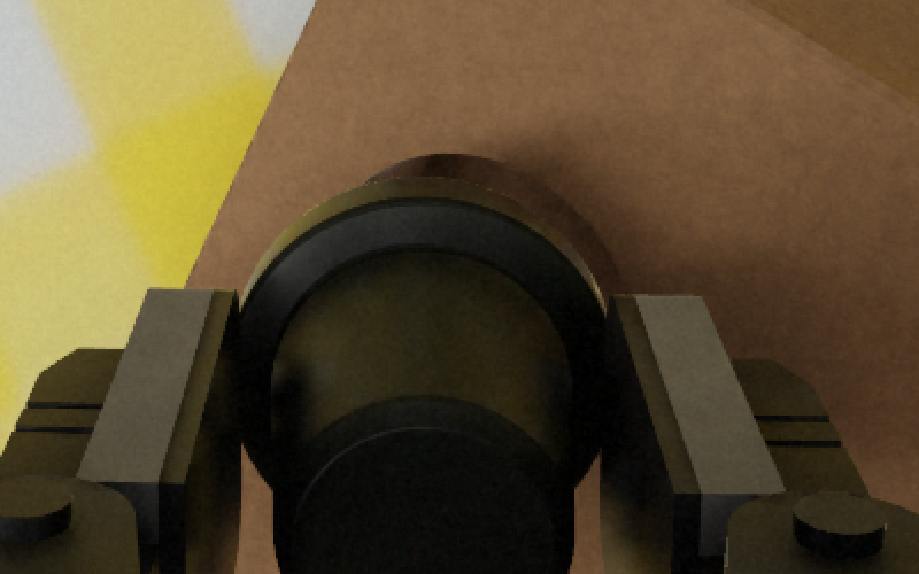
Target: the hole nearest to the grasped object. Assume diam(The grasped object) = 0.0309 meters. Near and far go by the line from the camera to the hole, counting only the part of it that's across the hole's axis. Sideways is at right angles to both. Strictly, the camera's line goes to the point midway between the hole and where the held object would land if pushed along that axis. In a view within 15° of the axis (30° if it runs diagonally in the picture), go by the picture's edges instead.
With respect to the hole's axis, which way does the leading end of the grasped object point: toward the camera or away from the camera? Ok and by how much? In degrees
away, 19°
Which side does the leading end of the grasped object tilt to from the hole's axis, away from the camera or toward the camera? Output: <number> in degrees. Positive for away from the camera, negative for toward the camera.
+19
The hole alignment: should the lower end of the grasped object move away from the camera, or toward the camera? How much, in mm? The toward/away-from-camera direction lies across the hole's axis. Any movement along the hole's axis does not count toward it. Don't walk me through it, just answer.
away, 6 mm
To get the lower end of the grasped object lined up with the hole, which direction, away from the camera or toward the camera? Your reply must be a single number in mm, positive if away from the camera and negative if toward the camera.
+6
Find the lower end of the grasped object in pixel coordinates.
[421, 350]
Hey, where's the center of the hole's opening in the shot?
[468, 321]
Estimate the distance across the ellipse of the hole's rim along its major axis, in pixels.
351 px
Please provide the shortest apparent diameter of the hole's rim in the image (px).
295 px
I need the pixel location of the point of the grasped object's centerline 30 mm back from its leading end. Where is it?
[424, 524]
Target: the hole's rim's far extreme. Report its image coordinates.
[356, 408]
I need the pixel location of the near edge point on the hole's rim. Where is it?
[591, 226]
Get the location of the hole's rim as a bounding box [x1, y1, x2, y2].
[315, 154, 634, 485]
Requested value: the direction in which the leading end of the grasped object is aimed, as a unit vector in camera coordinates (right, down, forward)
[0.05, -0.25, 0.97]
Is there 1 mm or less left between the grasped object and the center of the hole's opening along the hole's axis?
no
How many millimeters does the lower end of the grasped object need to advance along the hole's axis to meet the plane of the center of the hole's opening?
19 mm
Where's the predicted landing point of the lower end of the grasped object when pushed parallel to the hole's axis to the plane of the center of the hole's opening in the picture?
[511, 281]
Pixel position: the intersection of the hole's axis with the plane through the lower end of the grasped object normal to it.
[376, 393]
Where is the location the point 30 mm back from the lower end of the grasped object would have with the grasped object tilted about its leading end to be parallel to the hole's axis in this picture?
[234, 494]
